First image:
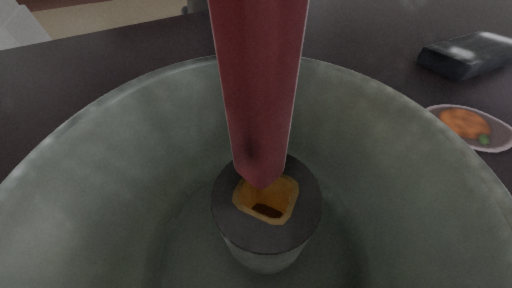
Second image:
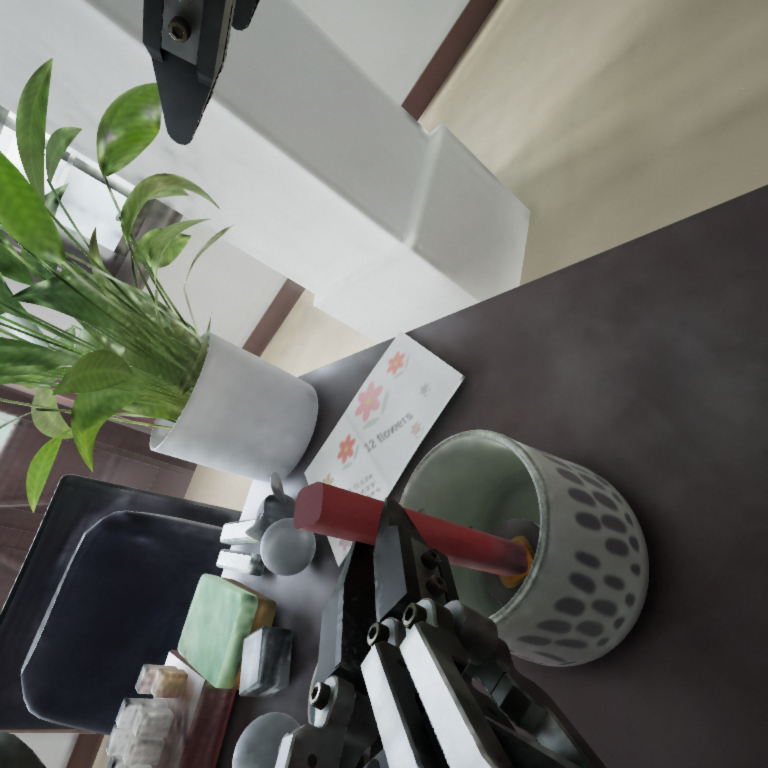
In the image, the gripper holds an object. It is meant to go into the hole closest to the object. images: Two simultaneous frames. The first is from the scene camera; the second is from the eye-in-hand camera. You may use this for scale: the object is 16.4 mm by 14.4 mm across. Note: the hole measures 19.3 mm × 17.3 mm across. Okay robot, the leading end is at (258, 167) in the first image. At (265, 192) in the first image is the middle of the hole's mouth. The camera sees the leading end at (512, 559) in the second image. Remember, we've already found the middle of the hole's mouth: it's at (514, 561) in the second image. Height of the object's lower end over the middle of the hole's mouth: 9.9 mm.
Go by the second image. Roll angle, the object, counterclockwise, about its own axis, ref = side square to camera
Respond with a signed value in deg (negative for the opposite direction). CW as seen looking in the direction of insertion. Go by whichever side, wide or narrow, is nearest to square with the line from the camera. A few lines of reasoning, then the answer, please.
Across its leading end, its midline runs from (510, 544) to (514, 575)
Square to the camera, that would run from (514, 544) to (510, 575)
So it's rolled about 20° counterclockwise
Answer: +20
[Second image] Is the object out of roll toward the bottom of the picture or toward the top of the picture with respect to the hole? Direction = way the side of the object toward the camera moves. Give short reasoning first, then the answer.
Across its leading end, its midline runs from (510, 544) to (514, 575)
Matched to the hole, that would run from (506, 546) to (518, 573)
So it's rolled about 20° toward the bottom of the picture
Answer: Down
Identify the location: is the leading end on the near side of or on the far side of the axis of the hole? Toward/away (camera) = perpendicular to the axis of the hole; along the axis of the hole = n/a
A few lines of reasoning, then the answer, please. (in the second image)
The second image: leading end at (512, 559), hole at (514, 561)
The first image: leading end at (258, 167), hole at (265, 192)
Let g be the gap along the axis, d the offset away from the second image's camera, and s the offset downward in the second image
s ≈ -0.4 mm
In the second image it looks 1.2 mm out along the axis: 0.59 g + 0.81 d = 1.2
In the first image it looks 8.9 mm out along the axis: 0.44 g - 0.81 d + 0.39 s = 8.9
Solving: g = 10.0 mm, d = -5.8 mm
Answer: Near side
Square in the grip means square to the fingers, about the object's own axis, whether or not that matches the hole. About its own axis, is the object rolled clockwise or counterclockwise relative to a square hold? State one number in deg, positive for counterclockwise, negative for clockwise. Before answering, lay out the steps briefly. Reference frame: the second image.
Across its leading end, its midline runs from (510, 544) to (514, 575)
Square in the fingers, that would run from (504, 547) to (520, 572)
So it's rolled about 31° clockwise
Answer: -31
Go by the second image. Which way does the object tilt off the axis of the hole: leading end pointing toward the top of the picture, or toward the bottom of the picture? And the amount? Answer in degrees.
Up, 2°
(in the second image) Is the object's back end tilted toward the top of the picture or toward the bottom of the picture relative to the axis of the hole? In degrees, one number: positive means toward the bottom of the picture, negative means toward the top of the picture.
+2
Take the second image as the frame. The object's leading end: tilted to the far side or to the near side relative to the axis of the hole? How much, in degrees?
Far side, 3°
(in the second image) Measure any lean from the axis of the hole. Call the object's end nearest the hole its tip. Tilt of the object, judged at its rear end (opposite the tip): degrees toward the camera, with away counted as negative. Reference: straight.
3°
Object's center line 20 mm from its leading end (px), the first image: (258, 126)
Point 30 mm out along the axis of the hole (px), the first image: (267, 142)
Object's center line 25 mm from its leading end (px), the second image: (481, 551)
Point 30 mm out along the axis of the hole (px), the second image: (477, 549)
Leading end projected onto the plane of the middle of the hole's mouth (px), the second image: (524, 563)
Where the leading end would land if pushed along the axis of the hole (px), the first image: (259, 180)
